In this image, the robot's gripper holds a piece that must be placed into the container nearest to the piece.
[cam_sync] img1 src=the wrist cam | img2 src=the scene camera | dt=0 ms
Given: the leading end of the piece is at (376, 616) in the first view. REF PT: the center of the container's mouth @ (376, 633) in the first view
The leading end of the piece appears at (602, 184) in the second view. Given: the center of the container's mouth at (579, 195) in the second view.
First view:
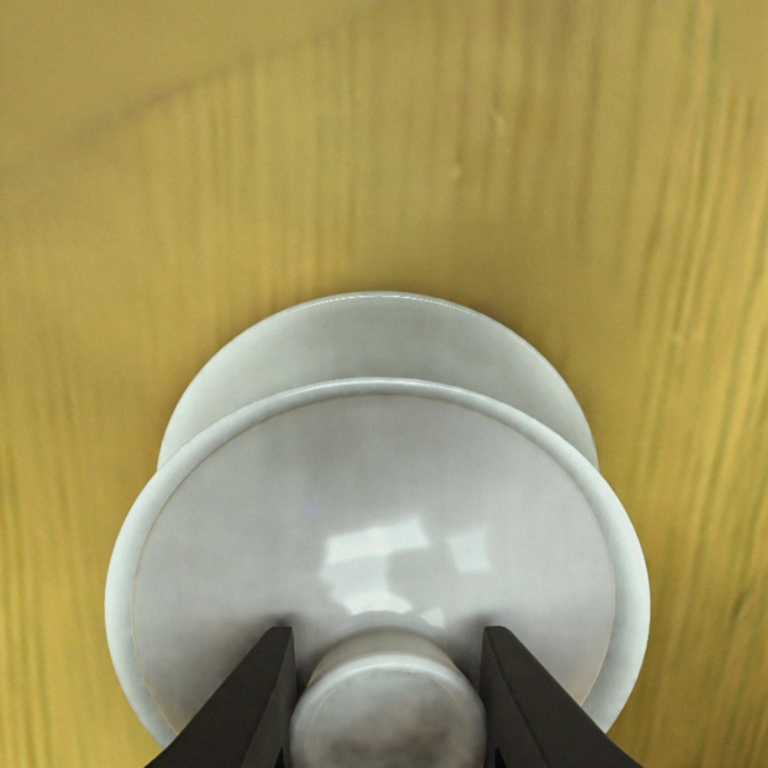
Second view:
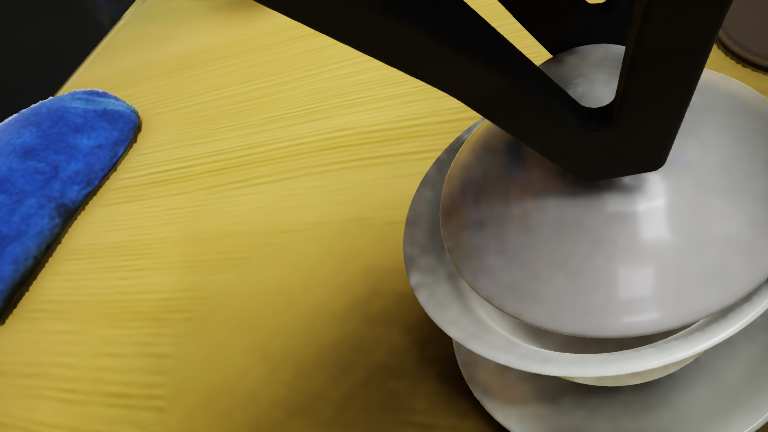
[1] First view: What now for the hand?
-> Swing the piece's back end 3° to the left, pivoting on its leading end. Shift the piece 5.4 mm further from the camera. Then guide it straight in.
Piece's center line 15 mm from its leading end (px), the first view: (382, 677)
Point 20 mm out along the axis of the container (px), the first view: (376, 721)
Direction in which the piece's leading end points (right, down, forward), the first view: [-0.06, -0.31, 0.95]
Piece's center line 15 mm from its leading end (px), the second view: (593, 138)
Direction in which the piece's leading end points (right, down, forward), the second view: [0.40, 0.58, 0.71]
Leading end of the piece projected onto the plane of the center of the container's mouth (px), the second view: (604, 193)
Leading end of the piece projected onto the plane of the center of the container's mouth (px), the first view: (376, 604)
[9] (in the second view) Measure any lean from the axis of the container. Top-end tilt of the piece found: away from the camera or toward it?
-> The top end is tilted 3° toward the camera.
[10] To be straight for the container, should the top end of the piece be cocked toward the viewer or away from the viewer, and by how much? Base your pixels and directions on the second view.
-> Away from the viewer, 3°
